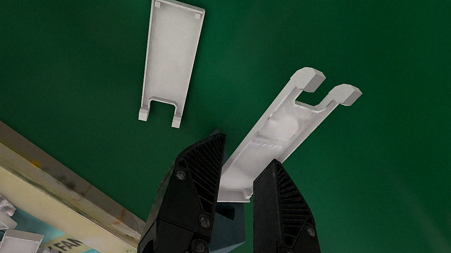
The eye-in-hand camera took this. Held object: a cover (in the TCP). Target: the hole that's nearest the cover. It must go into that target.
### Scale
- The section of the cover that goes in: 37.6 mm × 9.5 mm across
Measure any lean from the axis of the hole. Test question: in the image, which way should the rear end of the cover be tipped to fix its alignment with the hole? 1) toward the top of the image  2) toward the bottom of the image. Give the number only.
2
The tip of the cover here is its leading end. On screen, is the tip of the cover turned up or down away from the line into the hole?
down
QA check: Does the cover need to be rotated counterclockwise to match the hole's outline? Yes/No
No
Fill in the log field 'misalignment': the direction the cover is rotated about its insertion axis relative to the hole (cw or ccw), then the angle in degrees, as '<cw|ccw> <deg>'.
ccw 19
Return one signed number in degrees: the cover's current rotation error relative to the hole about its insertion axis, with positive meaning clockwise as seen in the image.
-19
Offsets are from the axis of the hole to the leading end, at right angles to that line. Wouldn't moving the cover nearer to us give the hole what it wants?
Yes
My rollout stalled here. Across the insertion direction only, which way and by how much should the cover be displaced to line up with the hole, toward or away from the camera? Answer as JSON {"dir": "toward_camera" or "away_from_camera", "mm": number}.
{"dir": "toward_camera", "mm": 3}
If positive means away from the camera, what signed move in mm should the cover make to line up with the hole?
-3 mm
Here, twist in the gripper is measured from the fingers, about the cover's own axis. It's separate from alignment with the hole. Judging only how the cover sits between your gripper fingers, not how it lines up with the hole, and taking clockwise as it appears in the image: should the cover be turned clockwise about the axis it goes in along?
Yes
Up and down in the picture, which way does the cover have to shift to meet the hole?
Up
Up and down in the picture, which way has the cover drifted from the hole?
Down
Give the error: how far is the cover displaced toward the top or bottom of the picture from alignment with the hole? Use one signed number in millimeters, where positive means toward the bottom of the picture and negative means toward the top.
+2 mm
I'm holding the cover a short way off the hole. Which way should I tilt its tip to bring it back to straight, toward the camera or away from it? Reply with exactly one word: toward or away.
toward
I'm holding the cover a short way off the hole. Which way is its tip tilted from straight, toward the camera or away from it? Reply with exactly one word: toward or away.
away
